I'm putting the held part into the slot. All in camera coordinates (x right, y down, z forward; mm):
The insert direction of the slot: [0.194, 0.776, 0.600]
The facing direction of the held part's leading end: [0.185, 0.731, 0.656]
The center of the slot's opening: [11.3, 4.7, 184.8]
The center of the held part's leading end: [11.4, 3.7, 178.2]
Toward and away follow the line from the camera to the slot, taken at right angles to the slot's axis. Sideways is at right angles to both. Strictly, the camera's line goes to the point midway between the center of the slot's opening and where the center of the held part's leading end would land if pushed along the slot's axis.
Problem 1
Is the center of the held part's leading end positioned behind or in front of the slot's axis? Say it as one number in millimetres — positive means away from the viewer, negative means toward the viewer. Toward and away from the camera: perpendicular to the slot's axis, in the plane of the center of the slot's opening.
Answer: -5
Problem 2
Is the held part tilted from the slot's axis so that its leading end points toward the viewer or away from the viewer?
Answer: Away
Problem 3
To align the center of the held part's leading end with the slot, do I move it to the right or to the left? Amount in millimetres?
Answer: 1 mm left
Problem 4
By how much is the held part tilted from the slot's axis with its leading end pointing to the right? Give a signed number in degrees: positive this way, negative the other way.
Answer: 0
